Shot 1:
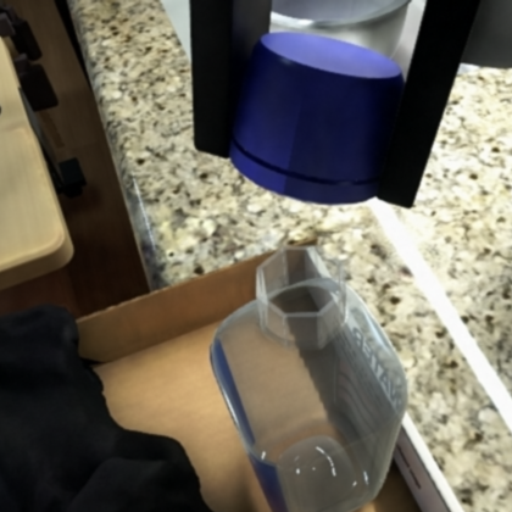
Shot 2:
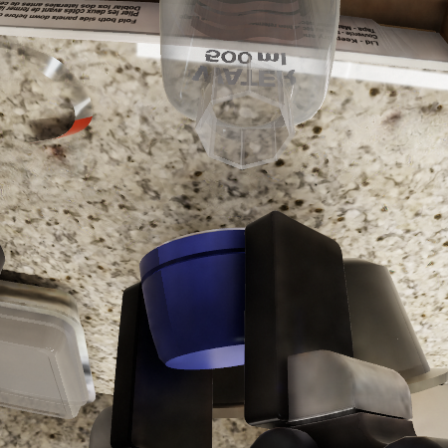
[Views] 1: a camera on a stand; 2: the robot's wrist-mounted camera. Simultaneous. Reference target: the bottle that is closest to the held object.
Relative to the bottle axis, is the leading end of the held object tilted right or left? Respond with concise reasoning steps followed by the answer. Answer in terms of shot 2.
Leading end at [214, 256]
20 mm back along its center line: [228, 350]
If it were straight, that would be at [208, 338]
The difference has a component of 19.9 px right
At about 5.34 px/mm, that's 19.9 / 5.34 = 3.7 mm
Its back end leans asin(3.7 / 20) = 11° that way, so its leading end points left
Final answer: left
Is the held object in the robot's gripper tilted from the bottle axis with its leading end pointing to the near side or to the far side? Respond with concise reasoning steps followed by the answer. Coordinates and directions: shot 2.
If it were straight, the held object would be seen about 50° from end-on
It's seen about 70° from end-on
Its back end leans 70 - 50 = 20° to the far side, so its leading end points to the near side
Final answer: near side
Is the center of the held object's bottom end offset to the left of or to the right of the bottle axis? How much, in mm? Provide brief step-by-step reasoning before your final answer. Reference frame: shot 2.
Leading end at [214, 256], bottle at [245, 132]
Gap along the axis ≈ 41.5 mm
Pushed straight on, it lands at [223, 133]
Its miss has a component of 21.6 px left
Scale that way ≈ 3.83 px/mm
Offset = 21.6 / 3.83 = 5.6 mm
Final answer: 5.6 mm left
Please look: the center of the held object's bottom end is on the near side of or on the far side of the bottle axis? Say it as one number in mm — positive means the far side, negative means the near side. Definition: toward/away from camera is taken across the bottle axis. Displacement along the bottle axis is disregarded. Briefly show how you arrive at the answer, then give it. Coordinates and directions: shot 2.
Shot 2: leading end at [214, 256], bottle at [245, 132]
Shot 1: leading end at [307, 170], bottle at [300, 279]
Let g be the gap along the axis, d the offset away from shot 2's camera, and s the offset to the right in shot 2
s ≈ -5.6 mm
In shot 2 it looks 25.7 mm out along the axis: 0.61 g + 0.79 d + 0.03 s = 25.7
In shot 1 it looks 2.8 mm across the axis (right is positive): 0.93 d - 0.38 s = 2.8
Solving: g = 41.5 mm, d = 0.7 mm
Final answer: 0.7
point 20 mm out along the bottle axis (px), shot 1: [297, 228]
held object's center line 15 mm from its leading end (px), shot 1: [324, 92]
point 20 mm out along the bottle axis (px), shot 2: [244, 184]
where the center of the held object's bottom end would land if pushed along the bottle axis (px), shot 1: [312, 293]
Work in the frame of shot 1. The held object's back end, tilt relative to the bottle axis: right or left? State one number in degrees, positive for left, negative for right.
-14
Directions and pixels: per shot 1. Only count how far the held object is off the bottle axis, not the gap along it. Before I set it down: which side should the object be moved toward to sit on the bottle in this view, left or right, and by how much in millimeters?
Left, 2.9 millimeters
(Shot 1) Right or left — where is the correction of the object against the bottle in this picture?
Left
